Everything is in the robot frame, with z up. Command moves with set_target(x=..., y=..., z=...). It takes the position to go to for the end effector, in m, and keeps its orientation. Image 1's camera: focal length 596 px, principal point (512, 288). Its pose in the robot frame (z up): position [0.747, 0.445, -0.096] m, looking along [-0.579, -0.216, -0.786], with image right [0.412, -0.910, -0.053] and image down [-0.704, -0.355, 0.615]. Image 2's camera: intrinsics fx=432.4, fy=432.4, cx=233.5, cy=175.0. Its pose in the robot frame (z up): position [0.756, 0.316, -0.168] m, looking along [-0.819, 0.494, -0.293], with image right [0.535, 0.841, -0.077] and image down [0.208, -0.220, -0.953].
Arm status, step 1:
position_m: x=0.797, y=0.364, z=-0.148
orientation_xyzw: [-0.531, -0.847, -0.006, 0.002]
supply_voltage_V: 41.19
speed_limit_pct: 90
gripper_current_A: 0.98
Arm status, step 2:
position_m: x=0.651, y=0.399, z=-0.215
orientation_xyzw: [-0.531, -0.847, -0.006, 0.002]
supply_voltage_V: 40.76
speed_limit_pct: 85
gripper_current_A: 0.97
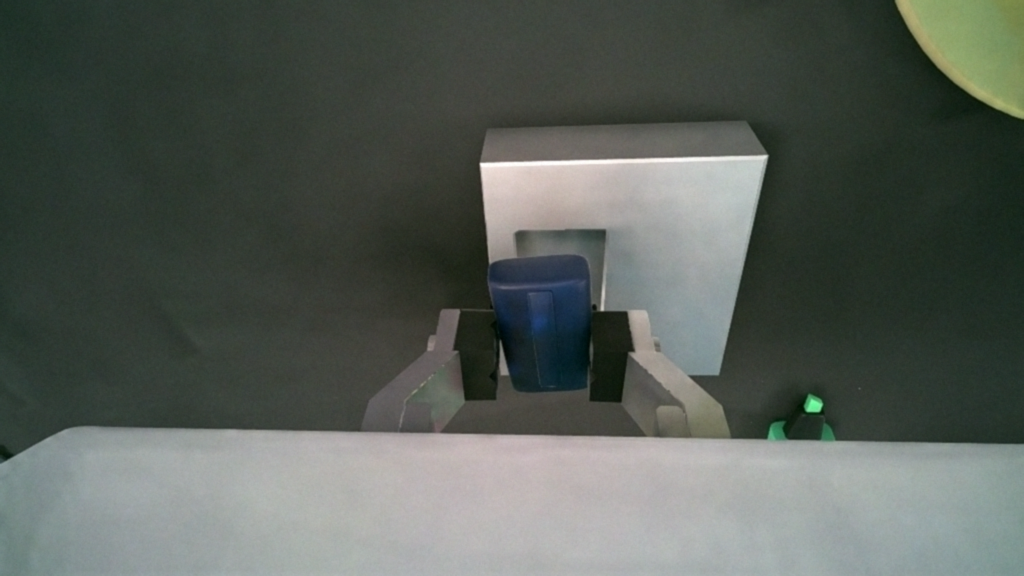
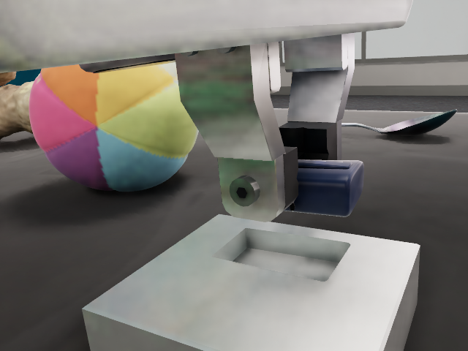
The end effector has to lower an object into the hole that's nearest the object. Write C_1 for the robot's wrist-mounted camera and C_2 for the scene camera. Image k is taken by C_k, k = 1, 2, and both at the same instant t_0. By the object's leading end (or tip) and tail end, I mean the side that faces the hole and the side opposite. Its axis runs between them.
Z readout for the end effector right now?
-0.215 m

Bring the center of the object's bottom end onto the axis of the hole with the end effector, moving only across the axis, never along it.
set_target(x=0.649, y=0.393, z=-0.215)

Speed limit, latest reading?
85%

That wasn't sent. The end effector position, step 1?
x=0.797, y=0.364, z=-0.148
